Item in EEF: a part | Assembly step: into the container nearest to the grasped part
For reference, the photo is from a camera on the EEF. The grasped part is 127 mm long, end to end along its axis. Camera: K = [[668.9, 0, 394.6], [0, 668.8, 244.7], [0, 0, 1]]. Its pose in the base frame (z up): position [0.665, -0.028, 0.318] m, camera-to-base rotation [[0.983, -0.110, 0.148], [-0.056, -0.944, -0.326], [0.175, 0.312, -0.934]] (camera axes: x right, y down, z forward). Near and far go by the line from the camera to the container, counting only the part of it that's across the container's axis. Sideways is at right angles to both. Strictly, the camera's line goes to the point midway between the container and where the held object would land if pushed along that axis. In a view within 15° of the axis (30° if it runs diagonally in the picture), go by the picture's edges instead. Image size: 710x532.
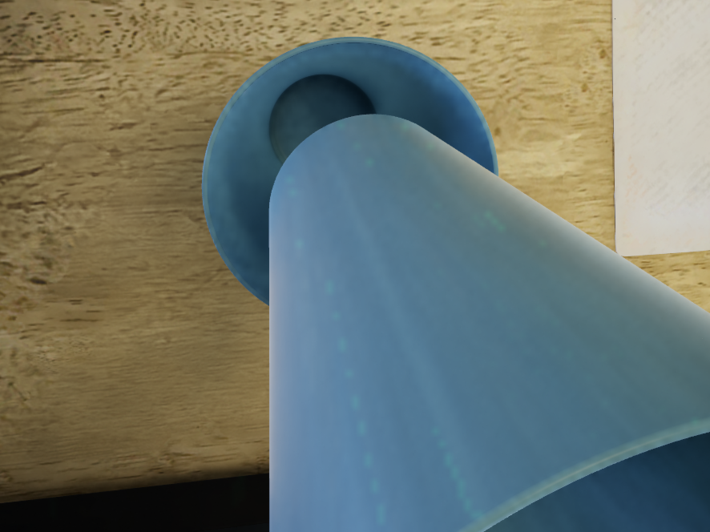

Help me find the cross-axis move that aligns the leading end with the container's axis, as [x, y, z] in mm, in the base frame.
[-0.8, 0.0, 0.0]

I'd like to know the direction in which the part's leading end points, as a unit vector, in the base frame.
[-0.11, 0.25, -0.96]

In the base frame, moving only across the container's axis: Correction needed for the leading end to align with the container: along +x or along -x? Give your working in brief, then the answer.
Move right ≈ -0.7 mm, along [0.93, 0.38, 0.00]
Move to the far side ≈ -0.3 mm, along [0.38, -0.93, 0.00]
x: -0.7 × 0.93 + -0.3 × 0.38 = -0.8 mm
Answer: -x

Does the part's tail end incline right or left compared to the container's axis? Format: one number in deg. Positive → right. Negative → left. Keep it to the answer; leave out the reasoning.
+1

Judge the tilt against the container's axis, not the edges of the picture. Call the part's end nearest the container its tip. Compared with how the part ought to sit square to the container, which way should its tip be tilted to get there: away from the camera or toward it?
Away from the camera

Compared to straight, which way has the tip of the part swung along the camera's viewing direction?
Toward the camera

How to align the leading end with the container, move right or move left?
left

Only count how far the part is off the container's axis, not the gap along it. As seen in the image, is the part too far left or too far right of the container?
Too far right
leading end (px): (363, 201)
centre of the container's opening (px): (356, 192)
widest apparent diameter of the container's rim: 288 px
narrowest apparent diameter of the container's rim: 277 px
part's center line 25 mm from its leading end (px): (388, 247)
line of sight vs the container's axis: 15°
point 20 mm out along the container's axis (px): (365, 210)
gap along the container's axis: 10.1 mm
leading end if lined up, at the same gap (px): (360, 201)
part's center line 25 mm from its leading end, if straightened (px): (376, 226)
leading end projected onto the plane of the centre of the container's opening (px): (358, 192)
